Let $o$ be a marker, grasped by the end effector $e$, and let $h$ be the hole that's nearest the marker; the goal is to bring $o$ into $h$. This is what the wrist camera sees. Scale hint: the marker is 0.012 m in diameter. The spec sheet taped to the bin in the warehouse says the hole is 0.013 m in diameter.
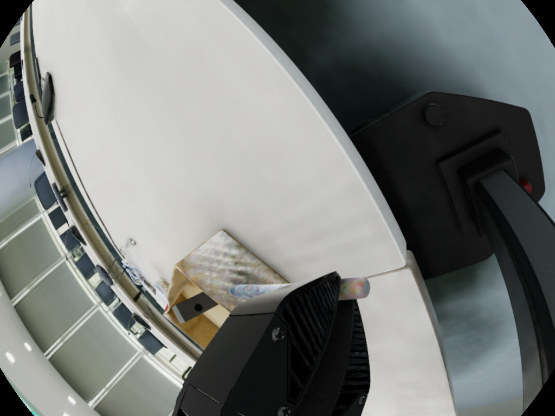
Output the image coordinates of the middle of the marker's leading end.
(233,290)
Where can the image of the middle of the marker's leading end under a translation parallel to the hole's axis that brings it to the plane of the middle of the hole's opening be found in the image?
(197,308)
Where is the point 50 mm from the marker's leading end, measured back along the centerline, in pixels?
(259,291)
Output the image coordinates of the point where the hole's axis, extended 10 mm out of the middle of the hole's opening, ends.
(200,306)
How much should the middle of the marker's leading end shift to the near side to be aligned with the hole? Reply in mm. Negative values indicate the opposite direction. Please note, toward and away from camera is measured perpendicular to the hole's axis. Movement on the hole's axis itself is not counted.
-2
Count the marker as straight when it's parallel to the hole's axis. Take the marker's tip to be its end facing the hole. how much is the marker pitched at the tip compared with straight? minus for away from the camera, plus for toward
-6°
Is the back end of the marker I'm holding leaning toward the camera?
Yes.
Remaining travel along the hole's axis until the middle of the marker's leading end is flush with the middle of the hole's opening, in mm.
Unclear at this size: probably 130 to 167 mm. A closer look would help.
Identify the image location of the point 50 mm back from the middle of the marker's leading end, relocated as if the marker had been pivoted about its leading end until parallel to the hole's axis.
(257,277)
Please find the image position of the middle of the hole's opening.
(198,307)
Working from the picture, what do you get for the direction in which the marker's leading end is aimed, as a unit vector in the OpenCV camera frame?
[-0.57, 0.30, 0.76]
